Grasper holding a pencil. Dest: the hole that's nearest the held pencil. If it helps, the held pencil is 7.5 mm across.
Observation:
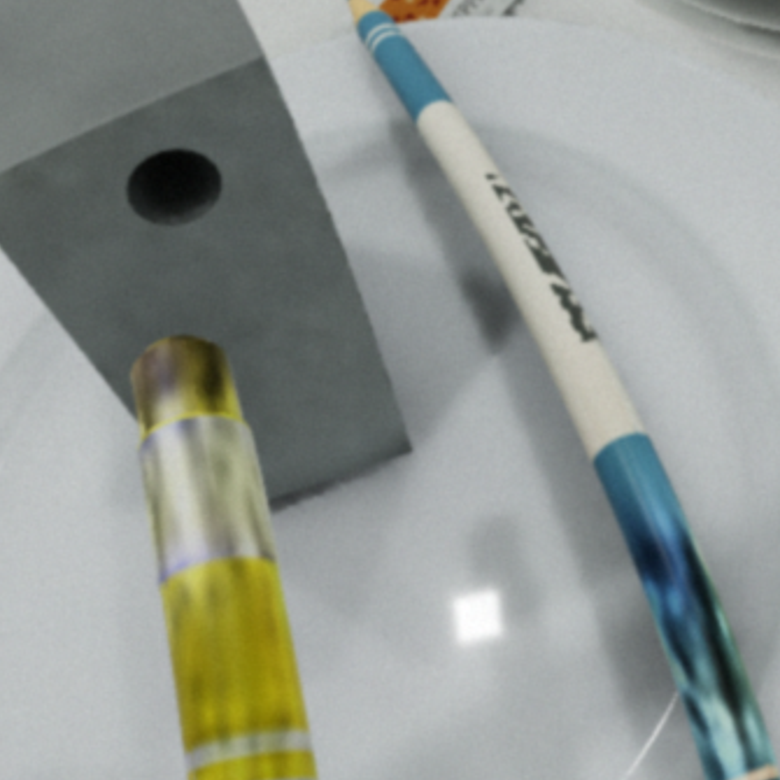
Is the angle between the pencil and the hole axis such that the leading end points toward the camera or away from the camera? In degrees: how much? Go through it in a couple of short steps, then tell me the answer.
If it were straight, the pencil would be seen about 48° from end-on
It's seen about 54° from end-on
Its tail end leans 54 - 48 = 6° away from the camera, so its leading end points toward the camera
Answer: toward, 6°
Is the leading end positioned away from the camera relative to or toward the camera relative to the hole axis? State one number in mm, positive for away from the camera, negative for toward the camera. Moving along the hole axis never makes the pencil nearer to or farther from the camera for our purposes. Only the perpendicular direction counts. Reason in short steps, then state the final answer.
Leading end at (177, 358), hole at (174, 188)
Gap along the axis ≈ 25.4 mm
Pushed straight in, it lands at (138, 152)
Its miss has a component of 42.5 px toward the camera
Scale that way ≈ 8.78 px/mm
Offset = 42.5 / 8.78 = 4.8 mm
Answer: -4.8
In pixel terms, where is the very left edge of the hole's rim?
(127, 198)
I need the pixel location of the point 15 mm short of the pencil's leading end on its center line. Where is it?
(215, 556)
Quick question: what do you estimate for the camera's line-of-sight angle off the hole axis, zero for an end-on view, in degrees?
37°
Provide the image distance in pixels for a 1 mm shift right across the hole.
10.8
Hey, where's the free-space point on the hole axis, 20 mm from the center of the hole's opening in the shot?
(209, 342)
